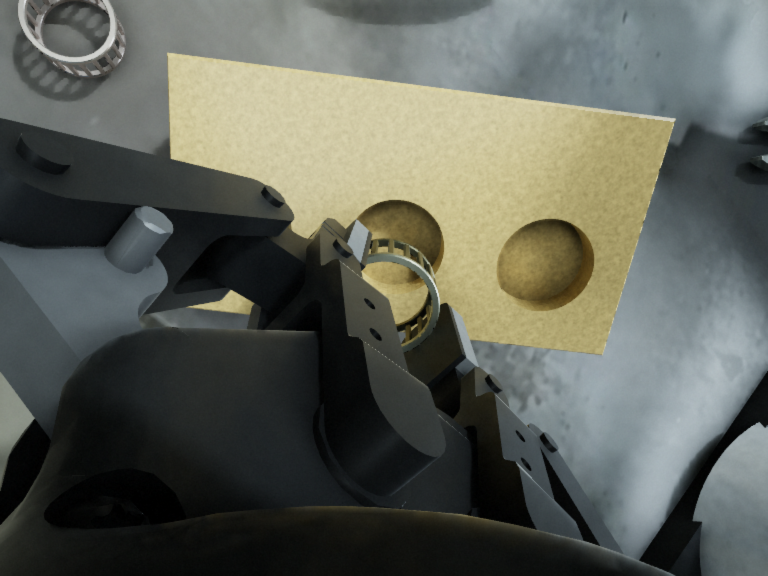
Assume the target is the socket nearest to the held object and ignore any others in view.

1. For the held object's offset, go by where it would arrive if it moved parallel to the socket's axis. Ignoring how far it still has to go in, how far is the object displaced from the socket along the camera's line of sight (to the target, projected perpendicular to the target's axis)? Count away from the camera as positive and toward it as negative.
+8.5 mm
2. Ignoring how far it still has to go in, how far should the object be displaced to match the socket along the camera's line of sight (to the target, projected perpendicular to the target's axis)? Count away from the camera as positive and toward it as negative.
-8.5 mm
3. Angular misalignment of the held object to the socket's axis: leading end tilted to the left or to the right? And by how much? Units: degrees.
1° right
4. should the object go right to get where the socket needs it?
yes
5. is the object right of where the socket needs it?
no
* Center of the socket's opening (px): (395, 248)
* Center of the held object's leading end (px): (385, 286)
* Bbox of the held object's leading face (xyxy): [335, 238, 435, 330]
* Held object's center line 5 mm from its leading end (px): (385, 291)
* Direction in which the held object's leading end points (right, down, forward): [0.03, -0.36, 0.93]
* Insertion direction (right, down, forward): [0.01, -0.34, 0.94]
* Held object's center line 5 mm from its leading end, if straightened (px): (385, 291)
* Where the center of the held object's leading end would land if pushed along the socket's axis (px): (385, 271)
